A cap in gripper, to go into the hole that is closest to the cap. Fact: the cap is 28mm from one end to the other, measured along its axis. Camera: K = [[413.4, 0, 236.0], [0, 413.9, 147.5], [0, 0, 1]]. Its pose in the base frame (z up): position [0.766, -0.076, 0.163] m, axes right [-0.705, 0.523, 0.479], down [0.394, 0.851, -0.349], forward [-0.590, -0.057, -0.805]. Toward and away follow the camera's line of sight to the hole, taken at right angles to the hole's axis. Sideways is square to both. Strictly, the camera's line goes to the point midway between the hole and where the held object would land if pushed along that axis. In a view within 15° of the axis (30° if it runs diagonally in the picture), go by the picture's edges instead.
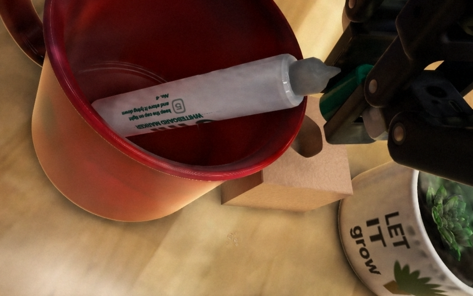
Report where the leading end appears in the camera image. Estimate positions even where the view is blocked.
(333, 110)
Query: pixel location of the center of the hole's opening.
(303, 134)
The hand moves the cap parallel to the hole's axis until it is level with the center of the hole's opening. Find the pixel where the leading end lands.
(291, 136)
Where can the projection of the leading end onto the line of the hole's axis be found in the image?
(346, 108)
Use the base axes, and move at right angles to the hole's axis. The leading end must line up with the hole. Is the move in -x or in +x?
-x
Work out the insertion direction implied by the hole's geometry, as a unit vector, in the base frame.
[0.00, 0.00, -1.00]
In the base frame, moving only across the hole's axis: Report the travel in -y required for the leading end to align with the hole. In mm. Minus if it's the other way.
-2.1
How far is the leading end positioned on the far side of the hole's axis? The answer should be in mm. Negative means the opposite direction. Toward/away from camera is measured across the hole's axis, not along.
-7.4
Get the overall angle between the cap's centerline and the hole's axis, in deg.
1.2 degrees
